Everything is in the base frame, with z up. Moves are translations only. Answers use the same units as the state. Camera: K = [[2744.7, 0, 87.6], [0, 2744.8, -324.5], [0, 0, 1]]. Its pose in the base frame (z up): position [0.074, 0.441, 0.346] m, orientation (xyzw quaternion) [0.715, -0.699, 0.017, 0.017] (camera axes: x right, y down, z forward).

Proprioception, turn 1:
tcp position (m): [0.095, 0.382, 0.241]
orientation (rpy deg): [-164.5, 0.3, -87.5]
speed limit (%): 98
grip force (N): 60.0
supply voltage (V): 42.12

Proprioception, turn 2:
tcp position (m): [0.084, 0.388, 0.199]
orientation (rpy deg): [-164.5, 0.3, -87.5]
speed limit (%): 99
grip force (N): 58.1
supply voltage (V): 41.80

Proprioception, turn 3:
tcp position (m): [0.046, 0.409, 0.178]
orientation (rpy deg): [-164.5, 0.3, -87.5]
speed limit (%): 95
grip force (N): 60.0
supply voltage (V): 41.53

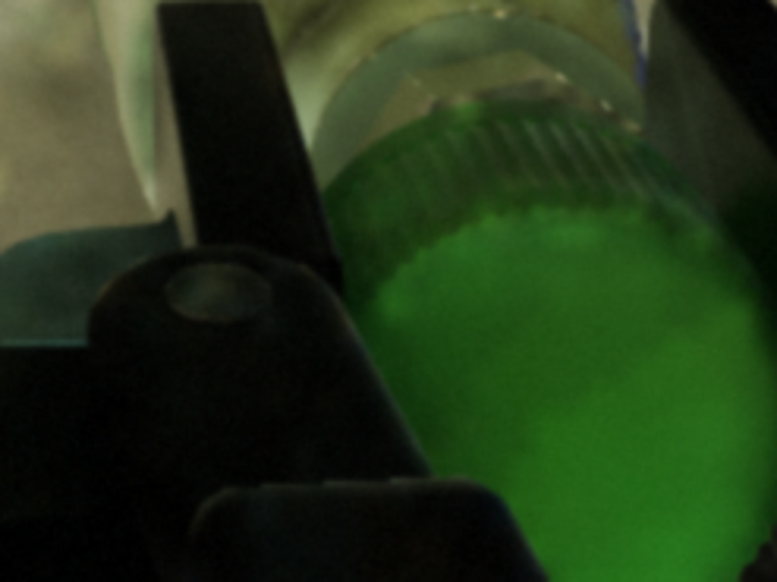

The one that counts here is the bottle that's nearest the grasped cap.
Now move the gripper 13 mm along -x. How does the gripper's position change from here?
[-0.013, 0.000, 0.000]
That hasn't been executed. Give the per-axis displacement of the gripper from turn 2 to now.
[-0.038, 0.021, -0.021]
